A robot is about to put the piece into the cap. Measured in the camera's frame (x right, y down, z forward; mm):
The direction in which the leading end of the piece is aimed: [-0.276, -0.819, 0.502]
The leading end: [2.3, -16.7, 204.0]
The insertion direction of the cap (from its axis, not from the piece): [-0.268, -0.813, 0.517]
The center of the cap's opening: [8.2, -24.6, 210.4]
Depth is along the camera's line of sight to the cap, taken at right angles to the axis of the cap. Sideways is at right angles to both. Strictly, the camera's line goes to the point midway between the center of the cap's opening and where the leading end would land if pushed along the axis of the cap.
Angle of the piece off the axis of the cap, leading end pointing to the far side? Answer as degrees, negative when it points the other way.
-1
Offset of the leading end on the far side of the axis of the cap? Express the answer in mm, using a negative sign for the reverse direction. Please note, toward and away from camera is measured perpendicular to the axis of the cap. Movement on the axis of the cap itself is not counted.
-3
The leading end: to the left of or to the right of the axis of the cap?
Left
